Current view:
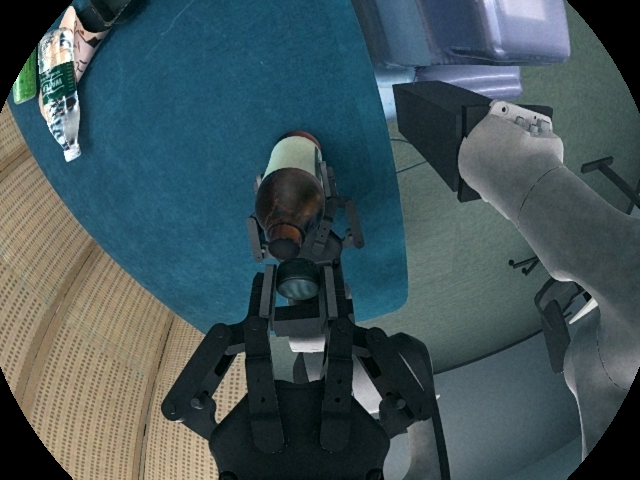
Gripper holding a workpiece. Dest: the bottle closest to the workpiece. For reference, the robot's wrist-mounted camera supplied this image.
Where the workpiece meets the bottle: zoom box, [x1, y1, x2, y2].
[250, 210, 370, 330]
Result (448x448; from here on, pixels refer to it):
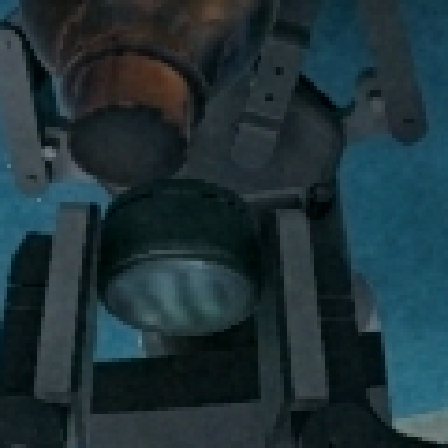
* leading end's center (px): [179, 227]
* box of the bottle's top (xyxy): [66, 101, 189, 187]
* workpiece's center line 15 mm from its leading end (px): [178, 296]
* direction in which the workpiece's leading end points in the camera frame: [-0.04, -0.71, 0.70]
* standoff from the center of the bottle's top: 24 mm
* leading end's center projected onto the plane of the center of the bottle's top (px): [184, 136]
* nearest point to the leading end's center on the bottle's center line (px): [117, 237]
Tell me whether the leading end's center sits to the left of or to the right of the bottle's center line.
right
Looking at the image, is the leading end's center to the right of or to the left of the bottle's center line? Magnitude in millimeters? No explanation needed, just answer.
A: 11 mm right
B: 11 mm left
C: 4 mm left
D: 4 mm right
A
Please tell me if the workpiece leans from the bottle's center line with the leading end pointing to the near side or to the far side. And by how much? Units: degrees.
near side, 1.8 degrees
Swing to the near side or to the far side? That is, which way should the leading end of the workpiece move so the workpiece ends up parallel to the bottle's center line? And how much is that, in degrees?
far side, 1.8 degrees
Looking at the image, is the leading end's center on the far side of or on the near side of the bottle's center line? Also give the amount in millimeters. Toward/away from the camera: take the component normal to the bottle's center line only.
near side, 4 mm
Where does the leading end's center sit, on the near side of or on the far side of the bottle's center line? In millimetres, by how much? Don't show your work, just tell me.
near side, 4 mm
